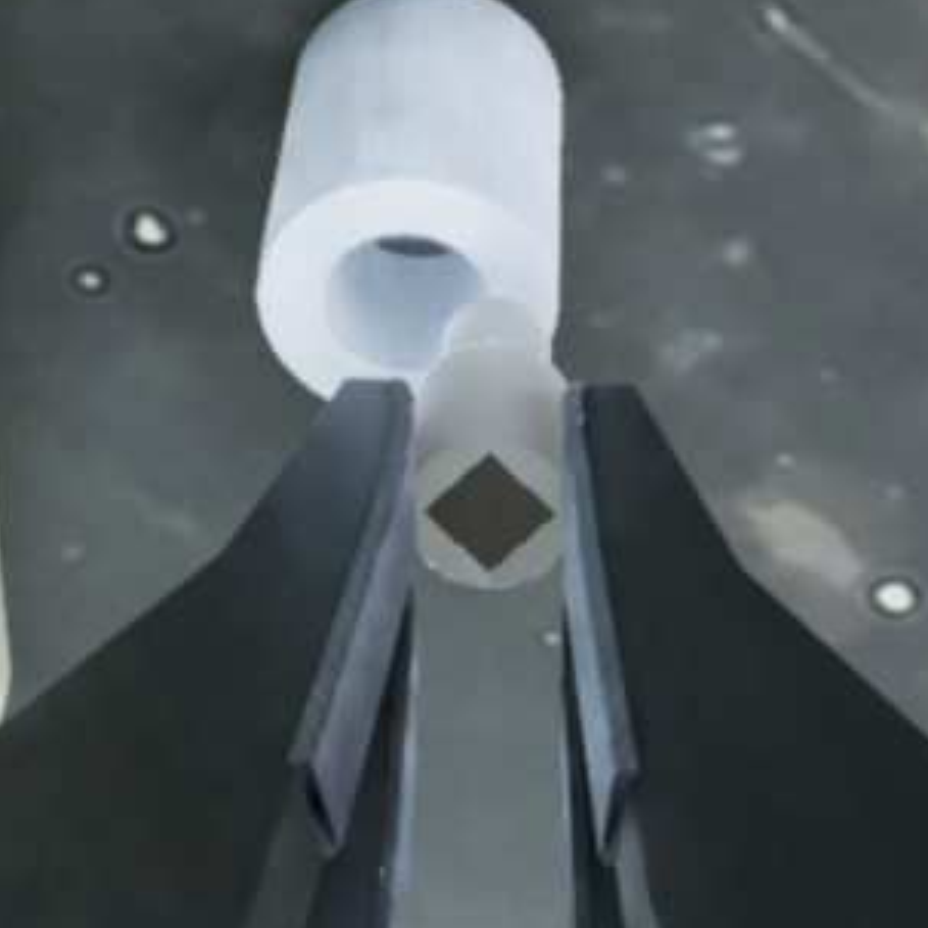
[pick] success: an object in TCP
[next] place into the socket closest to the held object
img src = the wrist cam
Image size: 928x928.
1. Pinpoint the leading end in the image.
(496, 344)
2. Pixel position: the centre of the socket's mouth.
(406, 303)
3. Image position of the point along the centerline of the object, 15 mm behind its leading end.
(492, 440)
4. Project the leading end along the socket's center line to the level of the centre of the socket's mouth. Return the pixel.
(497, 317)
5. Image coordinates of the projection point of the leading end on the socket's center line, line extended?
(403, 330)
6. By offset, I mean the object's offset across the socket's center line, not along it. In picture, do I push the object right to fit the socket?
No
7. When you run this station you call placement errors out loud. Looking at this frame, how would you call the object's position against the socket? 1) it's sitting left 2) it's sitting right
2
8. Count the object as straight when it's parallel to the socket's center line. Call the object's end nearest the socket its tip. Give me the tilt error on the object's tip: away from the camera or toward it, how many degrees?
Away from the camera, 11.8°
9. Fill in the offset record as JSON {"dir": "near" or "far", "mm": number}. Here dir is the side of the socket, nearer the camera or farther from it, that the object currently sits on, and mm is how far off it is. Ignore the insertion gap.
{"dir": "far", "mm": 0.6}
